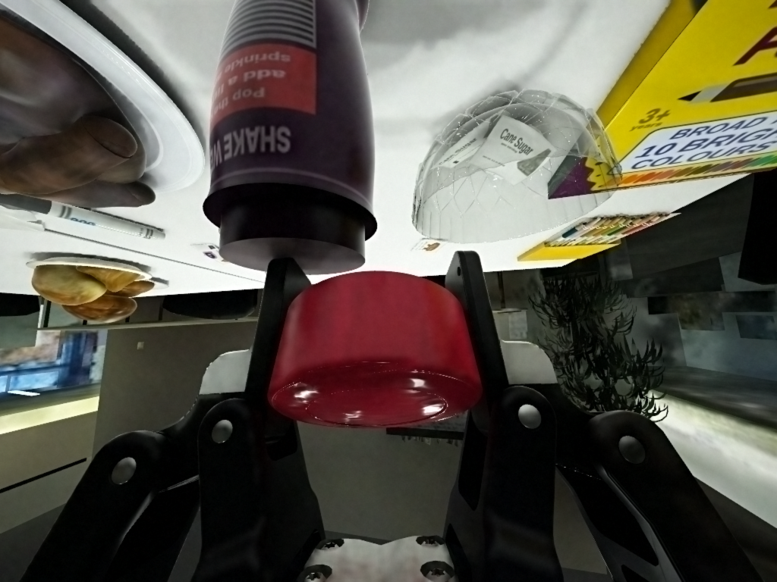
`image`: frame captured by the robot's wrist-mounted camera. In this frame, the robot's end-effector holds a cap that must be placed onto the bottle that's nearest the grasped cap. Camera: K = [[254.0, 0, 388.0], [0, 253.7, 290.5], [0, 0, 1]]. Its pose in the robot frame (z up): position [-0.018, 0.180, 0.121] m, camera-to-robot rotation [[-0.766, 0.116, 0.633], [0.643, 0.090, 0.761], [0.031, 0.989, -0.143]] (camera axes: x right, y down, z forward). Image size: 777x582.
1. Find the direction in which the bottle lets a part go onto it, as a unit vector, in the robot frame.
[0.00, 0.00, -1.00]
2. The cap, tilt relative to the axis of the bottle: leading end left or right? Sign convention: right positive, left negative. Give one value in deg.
5
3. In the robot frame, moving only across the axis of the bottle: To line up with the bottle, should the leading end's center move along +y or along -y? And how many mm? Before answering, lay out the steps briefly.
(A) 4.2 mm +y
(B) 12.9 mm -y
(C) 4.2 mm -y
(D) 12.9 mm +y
Move right ≈ -23.1 mm, along [-0.62, 0.78, 0.00]
Move to the far side ≈ 8.2 mm, along [0.78, 0.62, 0.00]
y: -23.1 × 0.78 + 8.2 × 0.62 = -12.9 mm
=> B
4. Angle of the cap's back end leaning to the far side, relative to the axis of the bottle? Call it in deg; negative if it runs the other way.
-30
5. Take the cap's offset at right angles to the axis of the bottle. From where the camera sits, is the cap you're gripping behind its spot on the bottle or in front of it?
In front
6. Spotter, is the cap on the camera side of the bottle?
Yes
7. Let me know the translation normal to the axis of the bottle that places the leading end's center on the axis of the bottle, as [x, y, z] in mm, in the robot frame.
[20.8, -13.1, 0.0]
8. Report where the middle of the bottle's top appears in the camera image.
(298, 261)
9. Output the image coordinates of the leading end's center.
(376, 328)
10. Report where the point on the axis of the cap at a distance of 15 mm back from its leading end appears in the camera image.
(377, 380)
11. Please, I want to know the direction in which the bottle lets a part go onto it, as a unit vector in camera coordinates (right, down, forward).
[-0.03, -0.99, 0.14]
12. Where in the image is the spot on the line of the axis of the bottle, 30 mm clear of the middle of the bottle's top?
(296, 358)
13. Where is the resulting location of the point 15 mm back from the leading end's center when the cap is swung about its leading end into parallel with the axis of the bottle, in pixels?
(378, 382)
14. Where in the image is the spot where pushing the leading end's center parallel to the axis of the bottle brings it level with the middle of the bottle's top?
(374, 255)
